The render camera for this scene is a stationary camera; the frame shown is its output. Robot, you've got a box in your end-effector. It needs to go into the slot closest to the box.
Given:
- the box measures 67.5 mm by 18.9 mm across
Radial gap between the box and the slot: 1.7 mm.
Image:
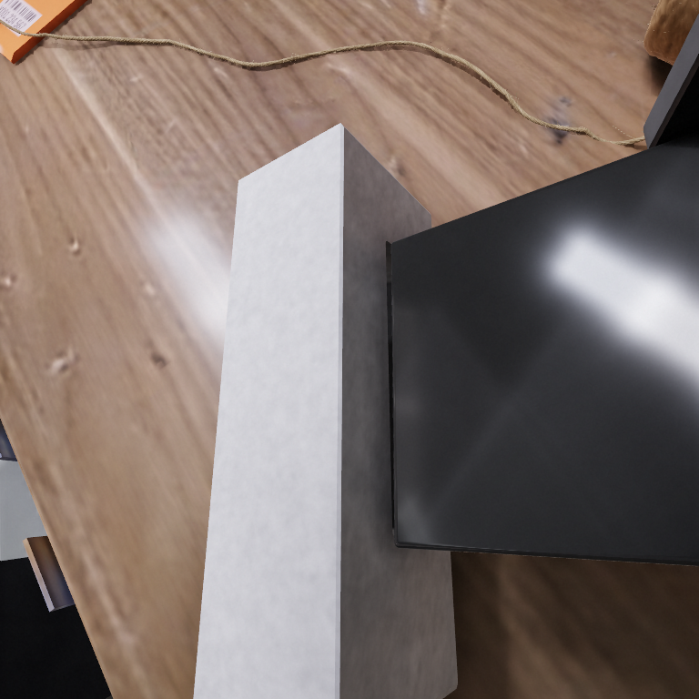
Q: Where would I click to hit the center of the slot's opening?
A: (412, 382)
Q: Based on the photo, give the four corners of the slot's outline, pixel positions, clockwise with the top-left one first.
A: (385, 239), (426, 271), (439, 531), (392, 536)
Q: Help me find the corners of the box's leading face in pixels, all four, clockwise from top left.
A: (386, 243), (423, 274), (433, 544), (388, 547)
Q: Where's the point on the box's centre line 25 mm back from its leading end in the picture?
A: (518, 370)
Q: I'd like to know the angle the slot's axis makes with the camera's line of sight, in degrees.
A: 62
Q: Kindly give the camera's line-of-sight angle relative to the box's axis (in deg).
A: 62
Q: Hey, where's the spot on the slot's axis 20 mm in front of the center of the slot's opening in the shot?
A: (489, 370)
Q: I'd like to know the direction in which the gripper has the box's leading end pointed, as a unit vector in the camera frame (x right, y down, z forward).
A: [-0.80, 0.18, 0.56]
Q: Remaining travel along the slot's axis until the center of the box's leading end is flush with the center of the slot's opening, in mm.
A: 3.8 mm
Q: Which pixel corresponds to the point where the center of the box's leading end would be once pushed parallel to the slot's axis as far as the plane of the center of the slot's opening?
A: (394, 390)
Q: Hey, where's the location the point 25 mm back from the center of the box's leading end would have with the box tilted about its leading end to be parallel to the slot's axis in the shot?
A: (518, 371)
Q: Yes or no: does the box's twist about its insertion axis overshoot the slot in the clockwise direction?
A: Yes
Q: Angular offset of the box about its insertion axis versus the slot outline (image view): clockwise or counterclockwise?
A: clockwise
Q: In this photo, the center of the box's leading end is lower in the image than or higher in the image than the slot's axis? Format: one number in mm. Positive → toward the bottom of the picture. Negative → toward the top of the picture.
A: 1.1
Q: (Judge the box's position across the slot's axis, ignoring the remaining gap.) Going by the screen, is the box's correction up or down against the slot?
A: The correction is up on the screen.
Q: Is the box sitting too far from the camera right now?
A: No
